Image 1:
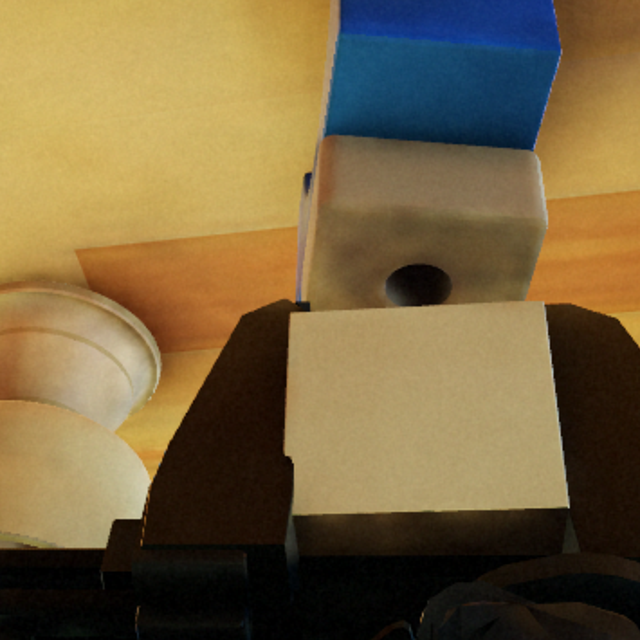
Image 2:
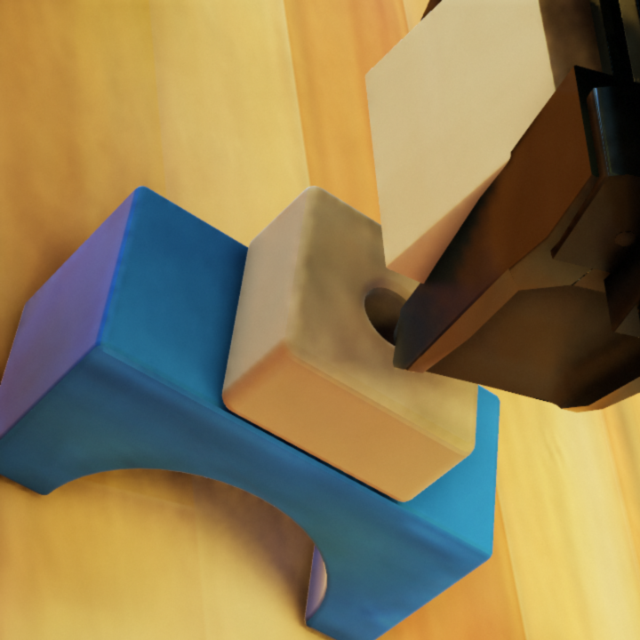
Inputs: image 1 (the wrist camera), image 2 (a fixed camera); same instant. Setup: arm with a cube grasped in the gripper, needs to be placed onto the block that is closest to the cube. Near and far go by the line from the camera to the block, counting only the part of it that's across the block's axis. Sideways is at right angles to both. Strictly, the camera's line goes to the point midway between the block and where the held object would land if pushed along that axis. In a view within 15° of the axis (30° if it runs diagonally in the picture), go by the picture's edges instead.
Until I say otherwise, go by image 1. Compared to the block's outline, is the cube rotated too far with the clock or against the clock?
against
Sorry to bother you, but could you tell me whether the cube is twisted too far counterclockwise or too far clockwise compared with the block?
Counterclockwise
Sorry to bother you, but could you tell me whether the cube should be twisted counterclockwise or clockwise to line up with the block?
Clockwise
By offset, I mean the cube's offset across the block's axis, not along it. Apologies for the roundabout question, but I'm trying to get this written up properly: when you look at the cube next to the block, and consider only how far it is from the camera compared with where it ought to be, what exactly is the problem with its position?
It's too close to the camera
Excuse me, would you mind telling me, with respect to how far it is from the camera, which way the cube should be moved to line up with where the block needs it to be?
Farther from the camera
